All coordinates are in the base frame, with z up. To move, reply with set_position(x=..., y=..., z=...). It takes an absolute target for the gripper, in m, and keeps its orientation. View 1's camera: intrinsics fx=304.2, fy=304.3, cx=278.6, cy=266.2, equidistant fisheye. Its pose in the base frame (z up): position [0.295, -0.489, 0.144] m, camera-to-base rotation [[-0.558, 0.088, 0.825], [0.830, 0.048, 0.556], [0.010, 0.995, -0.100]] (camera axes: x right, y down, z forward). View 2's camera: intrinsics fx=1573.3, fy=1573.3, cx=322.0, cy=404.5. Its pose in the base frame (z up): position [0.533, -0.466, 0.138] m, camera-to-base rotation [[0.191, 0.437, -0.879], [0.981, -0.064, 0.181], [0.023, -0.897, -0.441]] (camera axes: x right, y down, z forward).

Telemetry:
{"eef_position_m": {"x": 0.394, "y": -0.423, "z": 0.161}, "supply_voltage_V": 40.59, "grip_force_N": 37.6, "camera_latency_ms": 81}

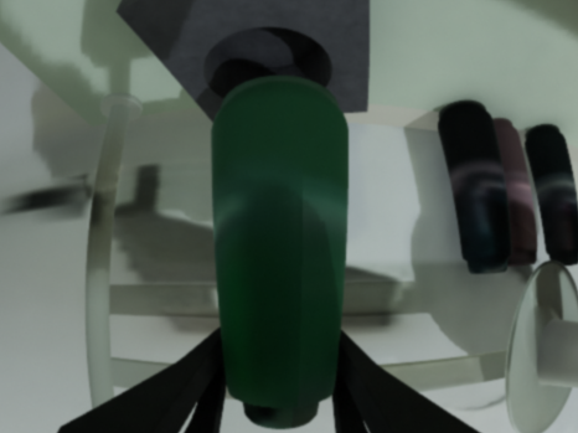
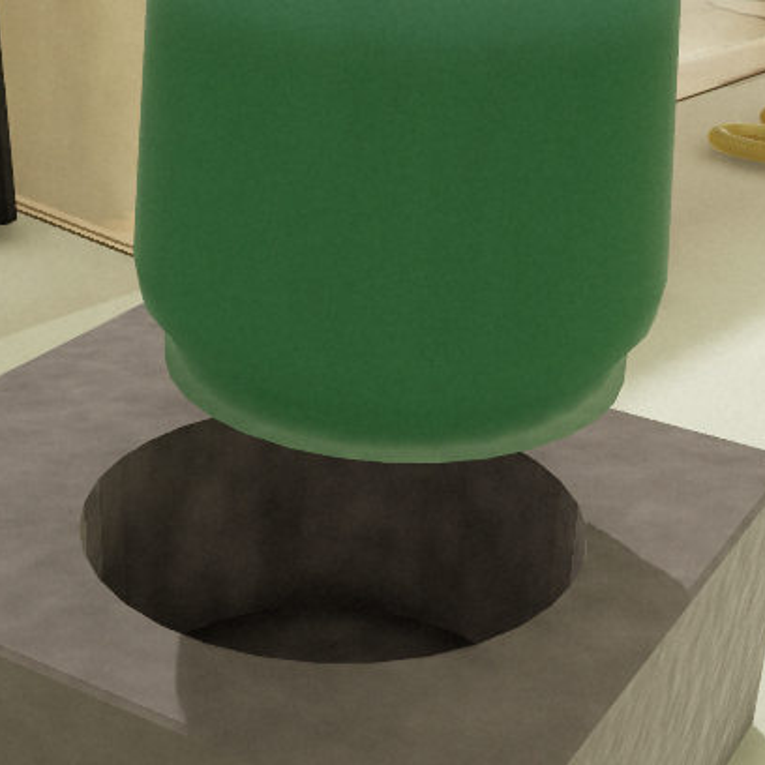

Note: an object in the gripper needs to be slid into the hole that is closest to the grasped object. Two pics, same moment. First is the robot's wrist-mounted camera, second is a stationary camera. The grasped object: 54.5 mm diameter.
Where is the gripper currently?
{"x": 0.394, "y": -0.423, "z": 0.161}
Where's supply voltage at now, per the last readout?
40.59 V
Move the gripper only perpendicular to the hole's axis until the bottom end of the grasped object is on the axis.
set_position(x=0.394, y=-0.429, z=0.161)
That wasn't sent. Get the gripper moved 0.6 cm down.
set_position(x=0.394, y=-0.423, z=0.155)
